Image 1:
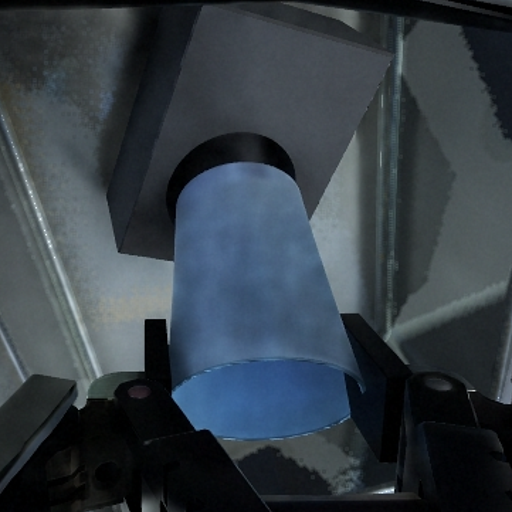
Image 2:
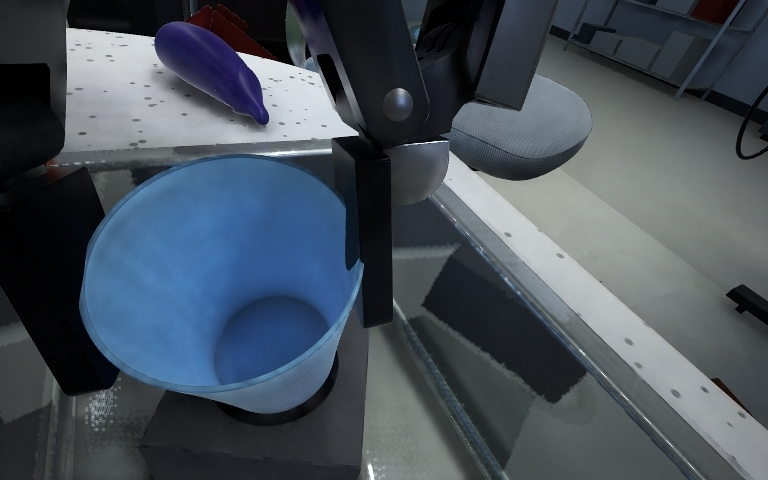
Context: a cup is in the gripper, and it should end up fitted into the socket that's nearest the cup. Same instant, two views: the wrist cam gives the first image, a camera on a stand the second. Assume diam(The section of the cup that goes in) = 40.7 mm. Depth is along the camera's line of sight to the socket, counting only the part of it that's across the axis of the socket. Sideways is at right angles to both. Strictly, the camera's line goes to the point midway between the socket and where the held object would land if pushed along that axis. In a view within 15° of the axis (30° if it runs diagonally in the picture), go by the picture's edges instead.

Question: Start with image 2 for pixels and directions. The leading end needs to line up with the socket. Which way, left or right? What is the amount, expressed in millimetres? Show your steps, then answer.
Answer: Leading end at (275, 350), socket at (275, 362)
Gap along the axis ≈ 7.0 mm
Pushed straight in, it lands at (275, 362)
Its miss has a component of 0.1 px right
Scale that way ≈ 3.06 px/mm
Offset = 0.1 / 3.06 = 0.0 mm
Final answer: 0.0 mm
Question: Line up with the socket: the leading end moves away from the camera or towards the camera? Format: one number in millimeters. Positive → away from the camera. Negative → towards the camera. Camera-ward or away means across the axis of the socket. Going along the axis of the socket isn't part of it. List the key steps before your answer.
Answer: Image 2: leading end at (275, 350), socket at (275, 362)
Image 1: leading end at (237, 204), socket at (231, 193)
Let g be the gap along the axis, d the offset away from image 2's camera, and s the offset to the right in image 2
s ≈ 0.0 mm
In image 2 it looks 3.7 mm out along the axis: 0.53 g + 0.85 d = 3.7
In image 1 it looks 4.0 mm out along the axis: 0.56 g - 0.69 d + 0.46 s = 4.0
Solving: g = 7.1 mm, d = -0.1 mm
Final answer: 0.1
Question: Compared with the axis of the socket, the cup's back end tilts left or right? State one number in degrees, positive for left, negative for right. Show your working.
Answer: Leading end at (275, 350)
50 mm back along its center line: (247, 289)
If it were straight, that would be at (277, 234)
The difference has a component of 27.6 px left
At about 4.52 px/mm, that's 27.6 / 4.52 = 6.1 mm
Its back end leans asin(6.1 / 50) = 7° that way, so its leading end points right
Final answer: 7
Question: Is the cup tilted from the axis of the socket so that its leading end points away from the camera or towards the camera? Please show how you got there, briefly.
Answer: Leading end at (275, 350)
50 mm back along its center line: (247, 289)
If it were straight, that would be at (277, 234)
The difference has a component of 46.0 px towards the camera
At about 3.01 px/mm, that's 46.0 / 3.01 = 15.3 mm
Its back end leans asin(15.3 / 50) = 18° that way, so its leading end points away from the camera
Final answer: away
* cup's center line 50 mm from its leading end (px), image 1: (256, 345)
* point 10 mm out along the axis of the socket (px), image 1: (240, 209)
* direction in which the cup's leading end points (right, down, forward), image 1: [0.01, -0.78, 0.63]
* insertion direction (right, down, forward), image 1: [-0.14, -0.55, 0.82]
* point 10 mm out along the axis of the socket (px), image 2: (275, 345)
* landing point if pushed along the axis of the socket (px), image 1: (231, 193)
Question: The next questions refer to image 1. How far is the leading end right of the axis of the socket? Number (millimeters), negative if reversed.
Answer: 0.0
